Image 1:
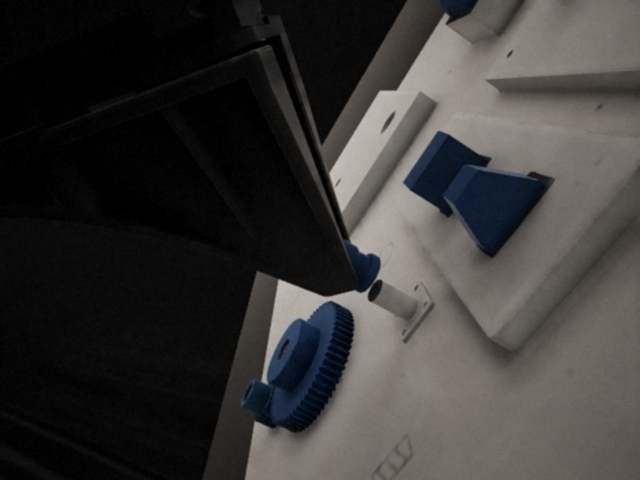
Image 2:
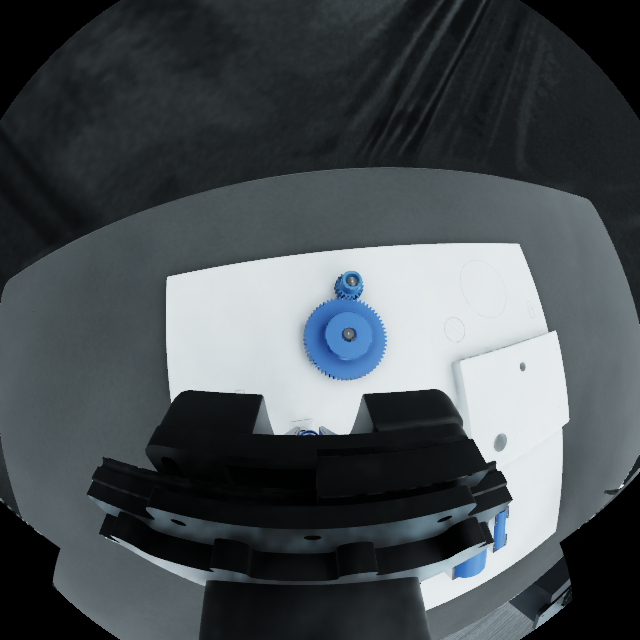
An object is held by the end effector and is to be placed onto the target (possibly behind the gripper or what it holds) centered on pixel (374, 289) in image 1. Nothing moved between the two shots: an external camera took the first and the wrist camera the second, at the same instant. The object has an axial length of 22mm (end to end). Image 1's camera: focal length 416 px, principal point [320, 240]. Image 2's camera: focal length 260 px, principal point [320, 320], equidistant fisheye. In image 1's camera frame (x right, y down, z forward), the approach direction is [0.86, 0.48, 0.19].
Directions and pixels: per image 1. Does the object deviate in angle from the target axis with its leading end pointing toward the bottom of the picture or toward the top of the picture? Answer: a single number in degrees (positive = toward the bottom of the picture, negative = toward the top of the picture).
-1
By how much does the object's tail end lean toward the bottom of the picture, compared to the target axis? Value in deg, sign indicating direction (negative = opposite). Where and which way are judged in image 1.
1
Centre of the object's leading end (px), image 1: [369, 275]
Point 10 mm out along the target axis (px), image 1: [349, 276]
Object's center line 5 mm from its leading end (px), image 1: [357, 268]
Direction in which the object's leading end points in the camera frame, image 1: [0.86, 0.47, 0.21]
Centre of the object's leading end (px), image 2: [309, 440]
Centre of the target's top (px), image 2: [303, 435]
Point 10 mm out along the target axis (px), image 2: [303, 438]
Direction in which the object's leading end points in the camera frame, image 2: [-0.05, 0.25, 0.97]
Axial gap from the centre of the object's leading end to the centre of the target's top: 0.32 cm
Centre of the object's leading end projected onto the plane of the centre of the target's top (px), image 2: [309, 439]
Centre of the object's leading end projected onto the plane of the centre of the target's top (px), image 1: [377, 279]
